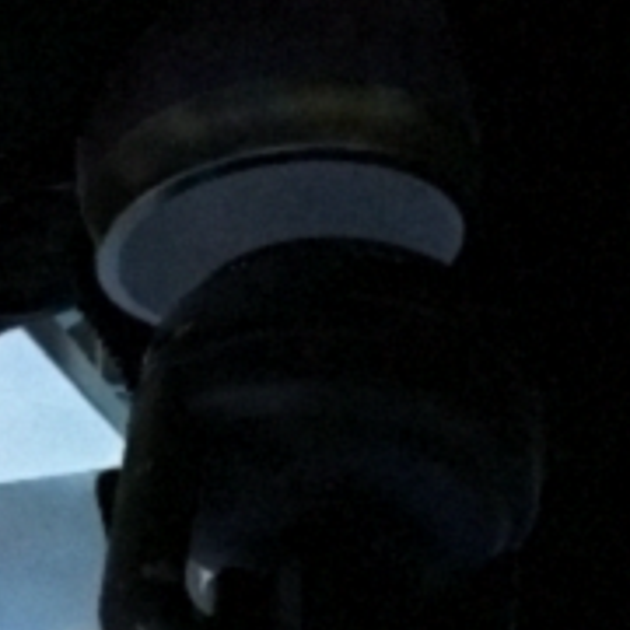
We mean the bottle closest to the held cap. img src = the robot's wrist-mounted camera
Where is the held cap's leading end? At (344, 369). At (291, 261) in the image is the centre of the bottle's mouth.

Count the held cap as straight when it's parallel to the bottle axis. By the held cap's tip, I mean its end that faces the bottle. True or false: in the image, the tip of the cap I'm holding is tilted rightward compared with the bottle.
True
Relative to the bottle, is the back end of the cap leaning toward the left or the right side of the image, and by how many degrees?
Toward the left side, 11.4 degrees
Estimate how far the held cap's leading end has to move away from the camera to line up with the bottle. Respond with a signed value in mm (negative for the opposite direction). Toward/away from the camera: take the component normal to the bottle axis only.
-7.5
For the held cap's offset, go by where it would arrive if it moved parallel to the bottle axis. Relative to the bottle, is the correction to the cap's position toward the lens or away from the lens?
Toward the lens
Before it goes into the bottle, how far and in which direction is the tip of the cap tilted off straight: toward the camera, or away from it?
21.1° away from the camera
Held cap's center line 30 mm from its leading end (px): (331, 497)
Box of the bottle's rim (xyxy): [116, 160, 463, 331]
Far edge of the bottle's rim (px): (304, 328)
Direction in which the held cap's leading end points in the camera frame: [0.10, -0.83, 0.55]
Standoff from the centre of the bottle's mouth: 21.9 mm
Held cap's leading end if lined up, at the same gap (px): (305, 361)
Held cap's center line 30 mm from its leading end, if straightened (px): (365, 516)
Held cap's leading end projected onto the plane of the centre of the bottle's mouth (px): (329, 272)
